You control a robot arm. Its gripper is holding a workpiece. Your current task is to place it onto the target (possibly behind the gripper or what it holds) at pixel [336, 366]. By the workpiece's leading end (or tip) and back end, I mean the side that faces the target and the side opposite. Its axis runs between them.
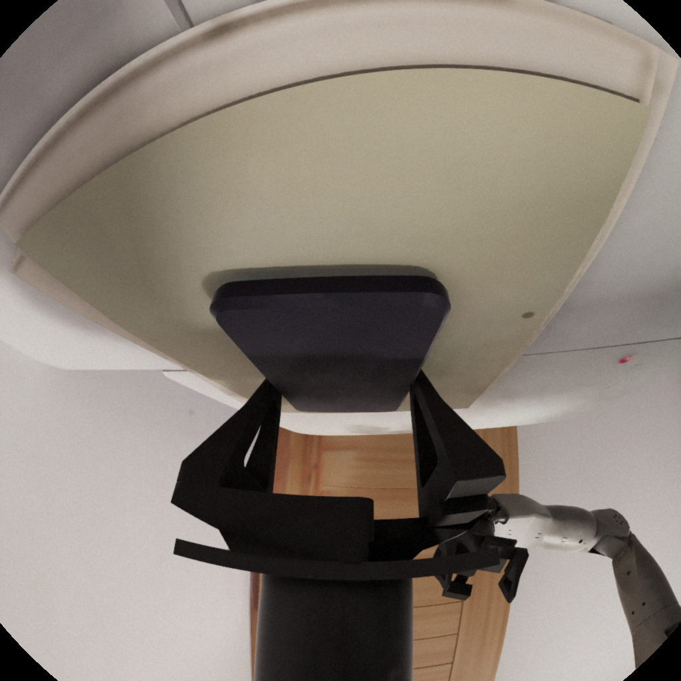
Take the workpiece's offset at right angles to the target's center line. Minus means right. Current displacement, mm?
-2 mm

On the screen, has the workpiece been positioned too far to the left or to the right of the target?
It has been positioned too far to the right.

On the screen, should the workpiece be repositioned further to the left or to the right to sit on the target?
It should be repositioned further to the left.

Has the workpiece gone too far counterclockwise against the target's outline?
No

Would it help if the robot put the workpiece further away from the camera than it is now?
Yes

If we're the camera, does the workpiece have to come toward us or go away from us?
away from us

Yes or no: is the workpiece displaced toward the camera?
Yes
